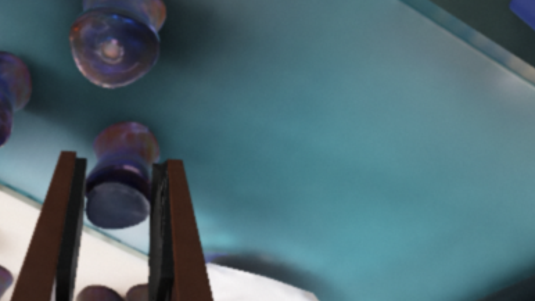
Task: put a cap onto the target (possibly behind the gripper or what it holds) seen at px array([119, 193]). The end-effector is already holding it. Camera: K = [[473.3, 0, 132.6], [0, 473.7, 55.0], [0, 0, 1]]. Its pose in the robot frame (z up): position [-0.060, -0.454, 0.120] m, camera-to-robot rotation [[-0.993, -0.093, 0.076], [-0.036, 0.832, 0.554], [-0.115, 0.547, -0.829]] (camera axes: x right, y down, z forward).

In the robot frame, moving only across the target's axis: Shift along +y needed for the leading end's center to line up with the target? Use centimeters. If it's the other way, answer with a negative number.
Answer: 0.0
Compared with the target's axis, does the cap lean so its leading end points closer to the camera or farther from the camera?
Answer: Farther
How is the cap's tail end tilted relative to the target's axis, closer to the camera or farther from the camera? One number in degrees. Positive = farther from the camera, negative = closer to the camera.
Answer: -4
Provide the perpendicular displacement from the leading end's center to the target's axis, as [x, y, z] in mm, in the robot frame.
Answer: [-0.4, -0.1, 0.0]
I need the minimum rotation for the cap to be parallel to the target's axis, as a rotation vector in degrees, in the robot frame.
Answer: [-4, 5, 0]
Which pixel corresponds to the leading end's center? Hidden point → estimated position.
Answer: [116, 205]
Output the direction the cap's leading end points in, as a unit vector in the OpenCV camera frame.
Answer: [0.02, -0.50, 0.87]
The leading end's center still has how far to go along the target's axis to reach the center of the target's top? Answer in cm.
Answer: 0.5 cm
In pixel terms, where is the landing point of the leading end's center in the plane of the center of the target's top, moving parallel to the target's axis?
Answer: [118, 193]
